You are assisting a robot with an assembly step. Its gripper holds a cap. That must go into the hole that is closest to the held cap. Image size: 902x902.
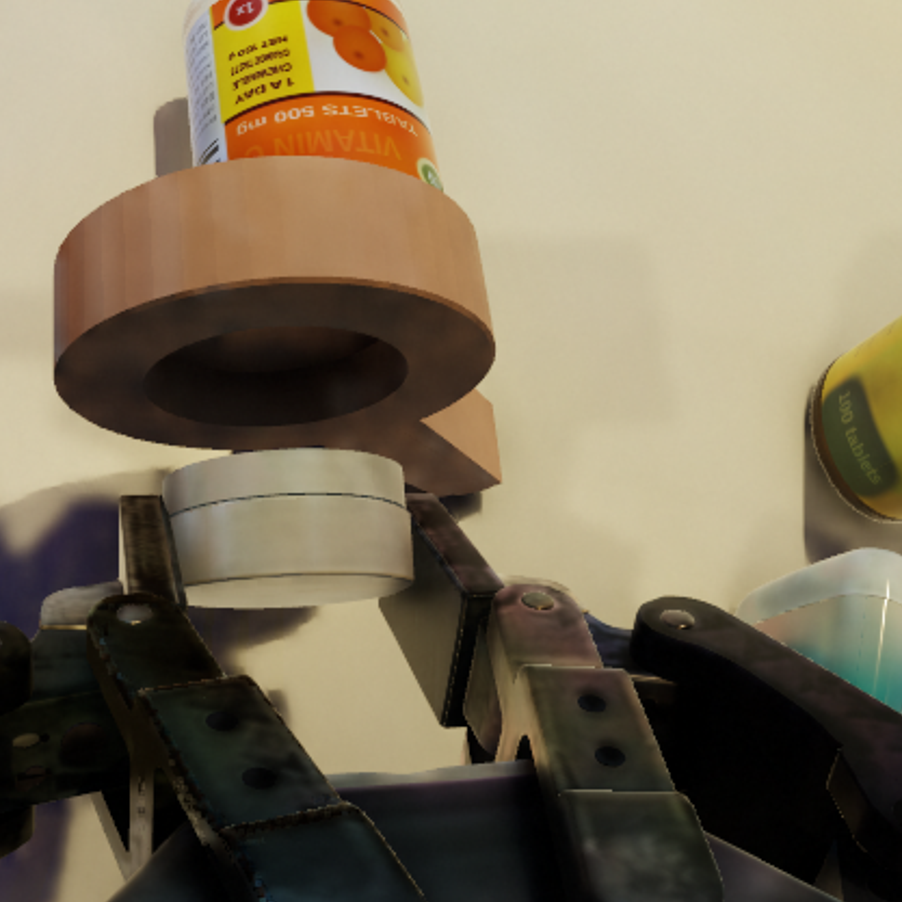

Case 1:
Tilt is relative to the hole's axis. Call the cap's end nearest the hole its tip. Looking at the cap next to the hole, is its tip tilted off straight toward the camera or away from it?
Its tip is tilted off toward the camera.
